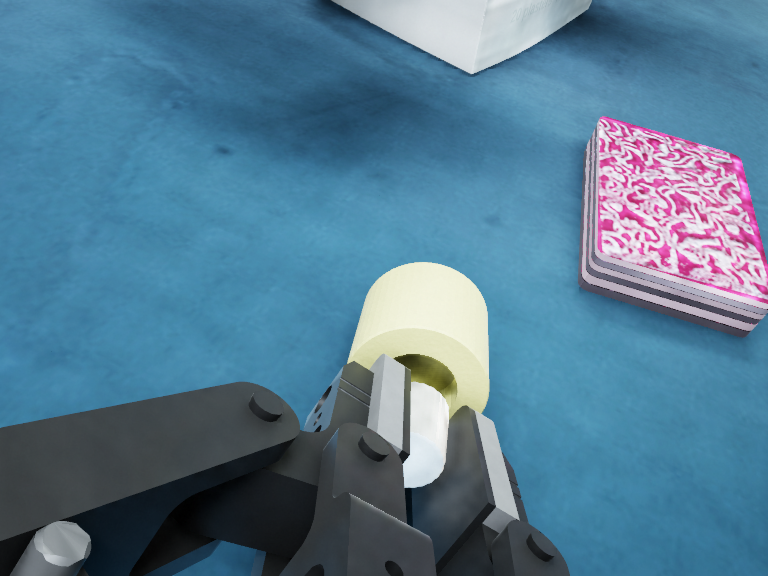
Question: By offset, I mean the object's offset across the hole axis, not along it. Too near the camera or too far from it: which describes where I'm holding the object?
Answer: Too far from it.
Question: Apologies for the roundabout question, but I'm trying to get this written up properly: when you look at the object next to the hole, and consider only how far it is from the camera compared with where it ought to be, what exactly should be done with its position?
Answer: Move it closer to the camera
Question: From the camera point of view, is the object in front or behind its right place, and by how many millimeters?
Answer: Behind, 2.7 mm
